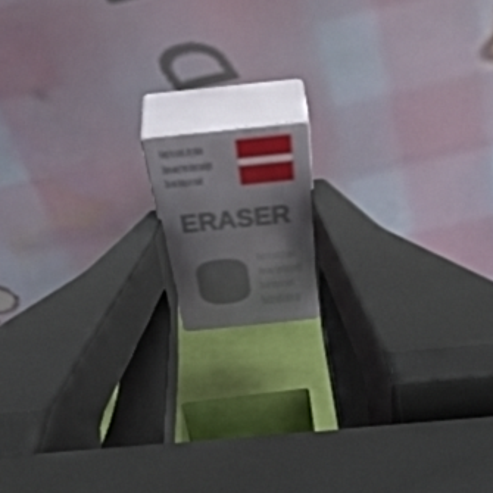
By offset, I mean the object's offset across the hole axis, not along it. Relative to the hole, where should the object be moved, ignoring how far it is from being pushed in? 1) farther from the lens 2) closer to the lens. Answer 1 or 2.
2

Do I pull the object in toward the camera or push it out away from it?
Pull it in toward the camera, 0.8 mm.

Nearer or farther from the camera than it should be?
farther

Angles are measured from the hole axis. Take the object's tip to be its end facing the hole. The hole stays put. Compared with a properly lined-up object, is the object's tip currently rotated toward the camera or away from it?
The tip is rotated 6° away from the camera.

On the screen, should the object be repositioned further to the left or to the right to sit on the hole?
It should be repositioned further to the left.

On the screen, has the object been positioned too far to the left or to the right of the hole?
It has been positioned too far to the right.
